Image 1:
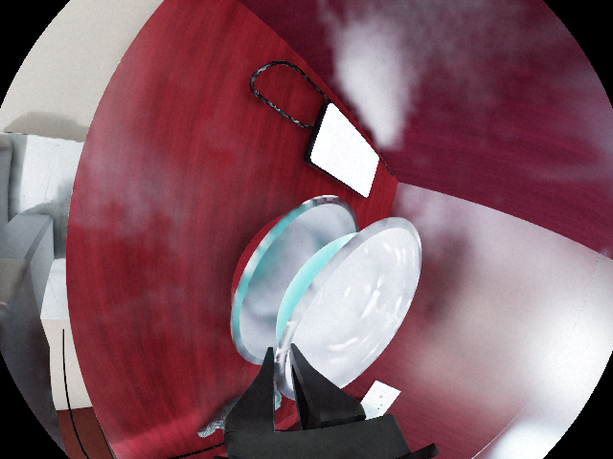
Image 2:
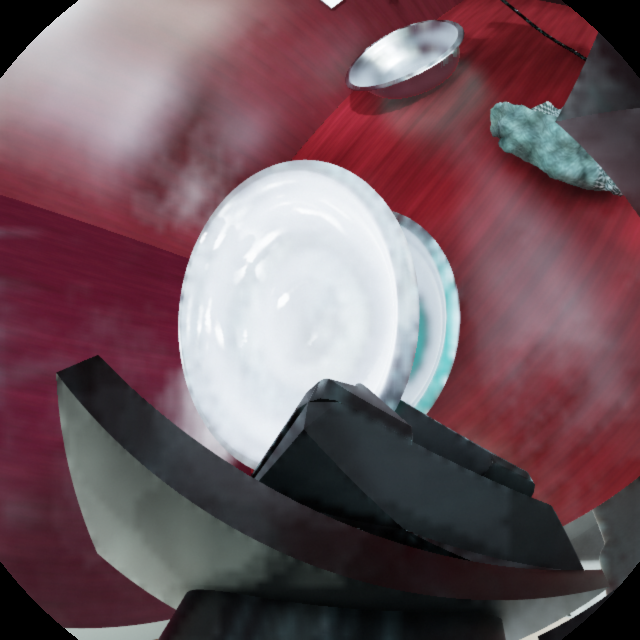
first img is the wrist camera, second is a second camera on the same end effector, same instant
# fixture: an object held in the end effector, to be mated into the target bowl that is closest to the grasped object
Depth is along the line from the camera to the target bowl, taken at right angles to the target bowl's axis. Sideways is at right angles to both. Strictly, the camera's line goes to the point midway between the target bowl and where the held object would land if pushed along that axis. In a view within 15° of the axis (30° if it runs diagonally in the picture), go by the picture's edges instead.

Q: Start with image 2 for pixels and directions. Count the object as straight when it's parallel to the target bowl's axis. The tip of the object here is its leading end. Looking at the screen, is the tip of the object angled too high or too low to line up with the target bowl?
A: Too high

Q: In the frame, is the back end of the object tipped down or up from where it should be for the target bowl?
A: down

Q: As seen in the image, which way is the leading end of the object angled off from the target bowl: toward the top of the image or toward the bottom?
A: top

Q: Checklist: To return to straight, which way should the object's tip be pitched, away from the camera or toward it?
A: The tip should be pitched 10.2° toward the camera.

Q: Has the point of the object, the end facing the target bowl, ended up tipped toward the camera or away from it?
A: Away from it

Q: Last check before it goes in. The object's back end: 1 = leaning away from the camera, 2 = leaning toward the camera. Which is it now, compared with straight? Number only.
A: 2

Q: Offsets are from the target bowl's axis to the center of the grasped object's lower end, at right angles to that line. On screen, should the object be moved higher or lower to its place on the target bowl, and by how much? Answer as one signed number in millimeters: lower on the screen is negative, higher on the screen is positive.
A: +1.4 mm

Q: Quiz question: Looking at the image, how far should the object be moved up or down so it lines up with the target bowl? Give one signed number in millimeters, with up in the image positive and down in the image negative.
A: +1.4 mm

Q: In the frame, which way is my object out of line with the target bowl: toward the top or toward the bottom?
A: bottom
